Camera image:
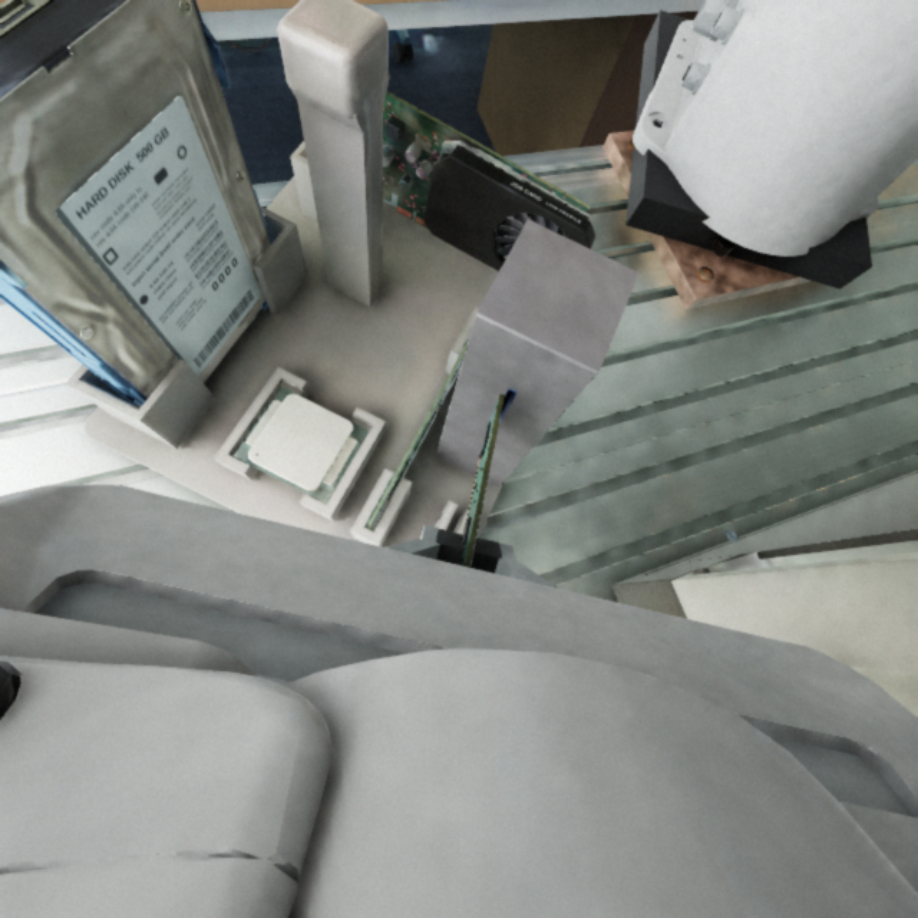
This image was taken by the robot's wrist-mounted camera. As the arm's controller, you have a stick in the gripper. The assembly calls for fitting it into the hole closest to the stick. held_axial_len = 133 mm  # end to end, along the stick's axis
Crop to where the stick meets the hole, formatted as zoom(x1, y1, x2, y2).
zoom(300, 330, 570, 600)
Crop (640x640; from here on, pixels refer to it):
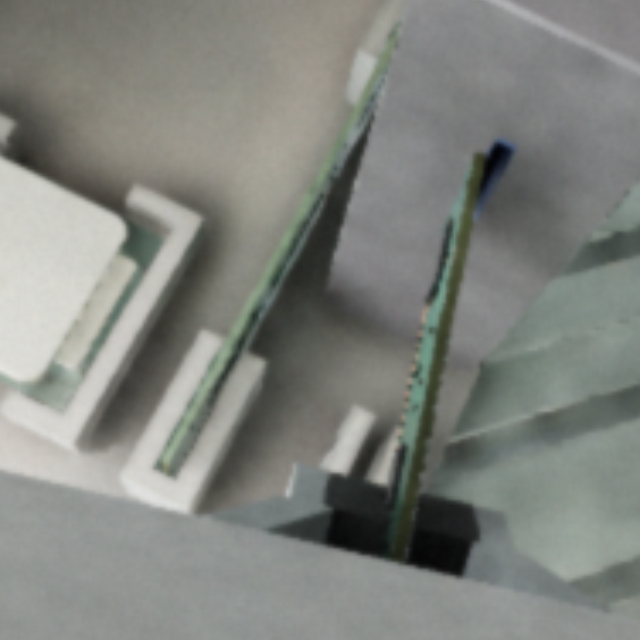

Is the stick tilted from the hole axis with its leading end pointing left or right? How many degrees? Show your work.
Leading end at [461, 195]
50 mm back along its center line: [398, 500]
If it were straight, that would be at [326, 475]
The difference has a component of 75.9 px right
At about 6.92 px/mm, that's 75.9 / 6.92 = 11.0 mm
Its back end leans asin(11.0 / 50) = 13° that way, so its leading end points left
Answer: Left, 13 degrees
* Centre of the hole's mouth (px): [479, 187]
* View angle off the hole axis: 63 degrees
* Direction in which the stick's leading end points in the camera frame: [0.21, -0.92, 0.34]
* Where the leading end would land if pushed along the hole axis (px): [471, 175]
